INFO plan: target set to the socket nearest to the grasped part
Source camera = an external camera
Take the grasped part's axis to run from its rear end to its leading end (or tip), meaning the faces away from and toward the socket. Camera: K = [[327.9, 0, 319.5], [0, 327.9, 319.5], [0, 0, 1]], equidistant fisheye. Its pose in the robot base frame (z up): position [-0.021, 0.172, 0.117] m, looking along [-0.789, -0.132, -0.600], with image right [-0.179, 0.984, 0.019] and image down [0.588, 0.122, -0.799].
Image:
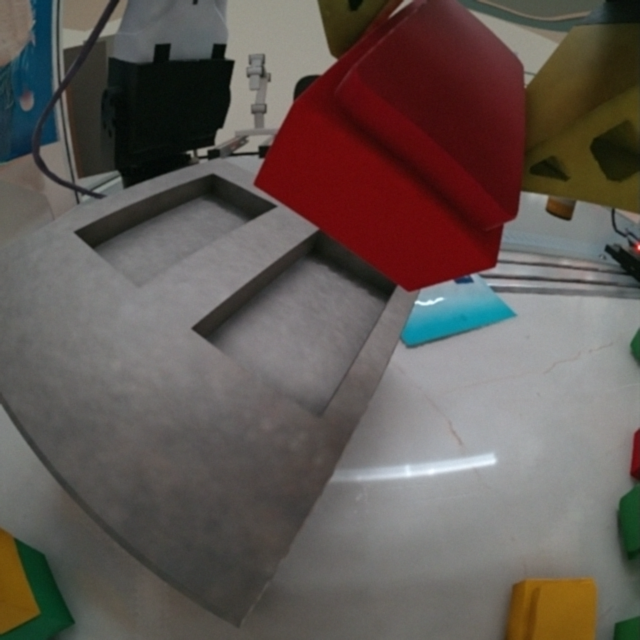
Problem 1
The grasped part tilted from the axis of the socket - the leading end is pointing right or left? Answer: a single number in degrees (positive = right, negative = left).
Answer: -17
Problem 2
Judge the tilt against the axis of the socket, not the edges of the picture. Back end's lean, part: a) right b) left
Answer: a
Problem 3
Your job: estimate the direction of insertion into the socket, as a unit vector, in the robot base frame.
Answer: [-0.10, -0.32, -0.94]
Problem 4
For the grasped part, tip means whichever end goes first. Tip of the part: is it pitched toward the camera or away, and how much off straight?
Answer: Away, 31°
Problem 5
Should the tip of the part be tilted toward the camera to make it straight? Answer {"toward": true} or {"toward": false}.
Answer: {"toward": true}
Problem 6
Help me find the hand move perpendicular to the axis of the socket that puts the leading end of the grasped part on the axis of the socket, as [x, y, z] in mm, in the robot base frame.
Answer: [0.0, -0.2, 0.1]
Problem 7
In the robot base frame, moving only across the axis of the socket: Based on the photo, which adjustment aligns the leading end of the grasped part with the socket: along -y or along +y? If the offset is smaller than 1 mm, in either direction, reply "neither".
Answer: neither
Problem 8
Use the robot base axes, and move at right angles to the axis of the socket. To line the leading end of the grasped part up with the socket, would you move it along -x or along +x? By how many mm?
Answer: 0.0 mm
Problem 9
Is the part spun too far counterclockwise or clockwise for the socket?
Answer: Counterclockwise
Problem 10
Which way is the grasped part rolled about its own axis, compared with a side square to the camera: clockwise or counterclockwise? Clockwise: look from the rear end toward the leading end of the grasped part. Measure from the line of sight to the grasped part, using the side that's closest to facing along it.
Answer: counterclockwise
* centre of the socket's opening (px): (319, 296)
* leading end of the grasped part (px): (396, 130)
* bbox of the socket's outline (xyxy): [190, 228, 402, 418]
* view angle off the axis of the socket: 50°
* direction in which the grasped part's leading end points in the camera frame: [-0.39, 0.11, 0.91]
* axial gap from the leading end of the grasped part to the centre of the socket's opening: 50.9 mm
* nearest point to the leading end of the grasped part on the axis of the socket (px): (395, 130)
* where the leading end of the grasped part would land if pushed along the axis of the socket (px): (320, 296)
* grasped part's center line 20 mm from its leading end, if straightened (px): (434, 50)
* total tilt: 35°
